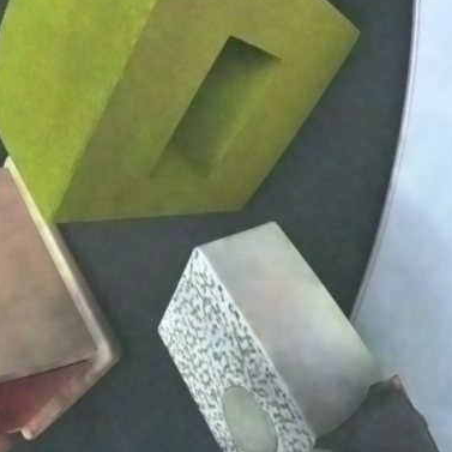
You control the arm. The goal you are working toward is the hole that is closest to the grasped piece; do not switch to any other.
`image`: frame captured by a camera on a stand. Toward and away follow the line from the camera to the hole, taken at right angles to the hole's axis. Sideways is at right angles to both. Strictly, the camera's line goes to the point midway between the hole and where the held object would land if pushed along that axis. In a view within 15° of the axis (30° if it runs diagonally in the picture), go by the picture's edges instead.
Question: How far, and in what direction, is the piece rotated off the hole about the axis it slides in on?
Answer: 19 degrees counterclockwise

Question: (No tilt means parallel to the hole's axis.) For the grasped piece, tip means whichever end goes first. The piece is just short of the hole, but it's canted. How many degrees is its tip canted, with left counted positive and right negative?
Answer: -3°

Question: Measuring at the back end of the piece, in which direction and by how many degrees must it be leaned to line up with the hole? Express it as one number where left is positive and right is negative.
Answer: -3°

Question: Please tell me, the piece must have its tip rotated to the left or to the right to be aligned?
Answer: To the left.

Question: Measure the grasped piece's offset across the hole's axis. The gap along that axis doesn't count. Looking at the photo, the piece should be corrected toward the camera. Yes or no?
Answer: Yes

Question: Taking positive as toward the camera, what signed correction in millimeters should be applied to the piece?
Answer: +13.6 mm

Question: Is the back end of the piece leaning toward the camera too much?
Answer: Yes

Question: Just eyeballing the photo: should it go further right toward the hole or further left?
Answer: It should go further right.
